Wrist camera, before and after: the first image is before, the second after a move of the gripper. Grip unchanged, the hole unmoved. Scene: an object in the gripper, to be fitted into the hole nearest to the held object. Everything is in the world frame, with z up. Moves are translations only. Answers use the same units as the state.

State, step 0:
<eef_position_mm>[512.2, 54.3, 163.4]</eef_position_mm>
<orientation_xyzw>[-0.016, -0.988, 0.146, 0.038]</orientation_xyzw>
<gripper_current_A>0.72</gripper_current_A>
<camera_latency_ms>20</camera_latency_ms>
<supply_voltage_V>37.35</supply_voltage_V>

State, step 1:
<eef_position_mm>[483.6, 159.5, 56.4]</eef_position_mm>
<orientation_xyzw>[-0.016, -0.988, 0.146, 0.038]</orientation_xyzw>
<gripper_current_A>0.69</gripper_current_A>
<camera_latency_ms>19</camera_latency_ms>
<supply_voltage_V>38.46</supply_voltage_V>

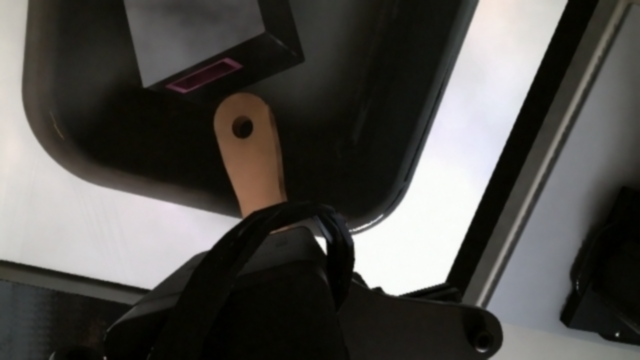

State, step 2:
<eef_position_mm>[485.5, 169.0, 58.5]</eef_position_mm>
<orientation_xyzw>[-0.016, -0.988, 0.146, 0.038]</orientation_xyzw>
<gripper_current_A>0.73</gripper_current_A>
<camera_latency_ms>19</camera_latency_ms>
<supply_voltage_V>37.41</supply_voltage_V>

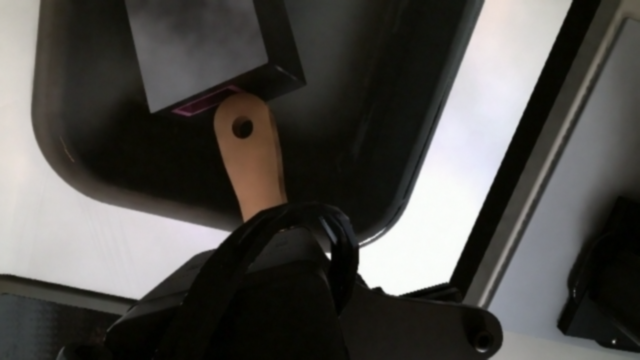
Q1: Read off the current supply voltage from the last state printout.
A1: 37.41 V
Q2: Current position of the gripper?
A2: [485.5, 169.0, 58.5]
